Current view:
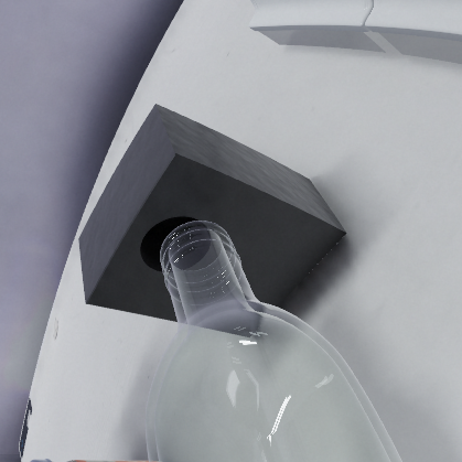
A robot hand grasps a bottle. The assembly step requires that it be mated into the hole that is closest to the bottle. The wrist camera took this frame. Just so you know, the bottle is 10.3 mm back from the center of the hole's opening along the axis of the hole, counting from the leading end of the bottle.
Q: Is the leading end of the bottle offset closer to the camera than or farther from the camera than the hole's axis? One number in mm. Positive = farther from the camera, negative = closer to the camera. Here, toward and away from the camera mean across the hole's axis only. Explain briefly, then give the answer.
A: Leading end at [194, 248], hole at [176, 245]
Gap along the axis ≈ 10.3 mm
Pushed straight in, it lands at [189, 233]
Its miss has a component of 6.7 px closer to the camera
Scale that way ≈ 1.74 px/mm
Offset = 6.7 / 1.74 = 3.9 mm
Final answer: -3.9

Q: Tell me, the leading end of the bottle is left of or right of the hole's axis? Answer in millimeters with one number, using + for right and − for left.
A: 7.0

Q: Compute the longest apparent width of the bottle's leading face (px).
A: 71

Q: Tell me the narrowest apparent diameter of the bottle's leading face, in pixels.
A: 55

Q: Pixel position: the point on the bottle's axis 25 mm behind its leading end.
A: [208, 287]

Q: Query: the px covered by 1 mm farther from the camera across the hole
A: 1.7
